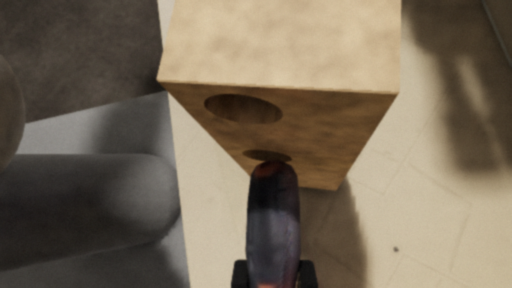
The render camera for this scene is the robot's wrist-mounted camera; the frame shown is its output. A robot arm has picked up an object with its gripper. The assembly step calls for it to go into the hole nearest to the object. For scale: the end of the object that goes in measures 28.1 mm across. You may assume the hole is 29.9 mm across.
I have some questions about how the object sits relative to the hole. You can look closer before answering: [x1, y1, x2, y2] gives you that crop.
[190, 58, 420, 288]
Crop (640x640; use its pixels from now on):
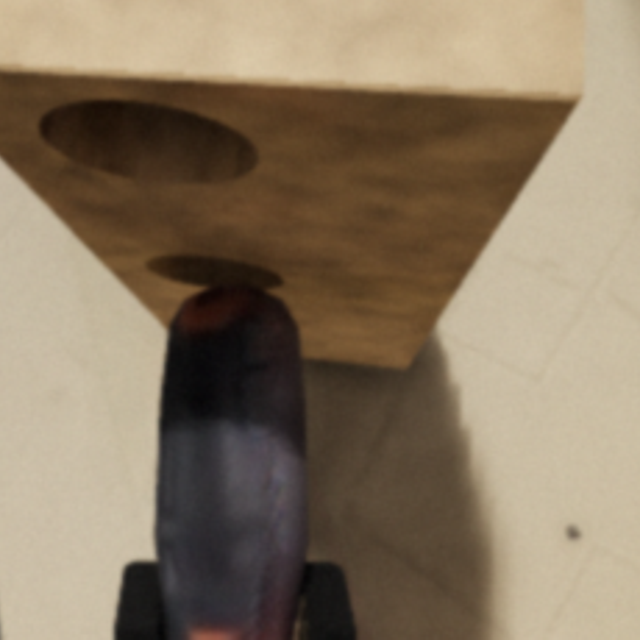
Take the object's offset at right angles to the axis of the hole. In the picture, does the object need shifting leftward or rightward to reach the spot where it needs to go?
It needs shifting leftward.
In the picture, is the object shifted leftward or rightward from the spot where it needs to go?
It's shifted rightward.
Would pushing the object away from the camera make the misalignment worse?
No
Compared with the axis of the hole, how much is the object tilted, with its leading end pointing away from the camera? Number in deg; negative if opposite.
0
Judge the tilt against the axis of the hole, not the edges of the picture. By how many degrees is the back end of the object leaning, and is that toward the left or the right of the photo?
7°, toward the right.
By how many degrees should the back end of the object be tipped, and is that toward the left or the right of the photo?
7°, toward the left.
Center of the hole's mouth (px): (213, 274)
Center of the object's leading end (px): (232, 286)
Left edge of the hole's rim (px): (144, 265)
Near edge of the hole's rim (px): (215, 257)
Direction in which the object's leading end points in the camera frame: [0.01, -0.97, 0.26]
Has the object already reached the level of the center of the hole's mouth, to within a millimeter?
No
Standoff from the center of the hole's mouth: 5.2 mm
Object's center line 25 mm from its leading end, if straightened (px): (217, 414)
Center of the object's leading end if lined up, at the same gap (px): (210, 297)
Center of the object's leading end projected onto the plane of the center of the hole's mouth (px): (235, 261)
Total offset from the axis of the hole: 14.5 mm
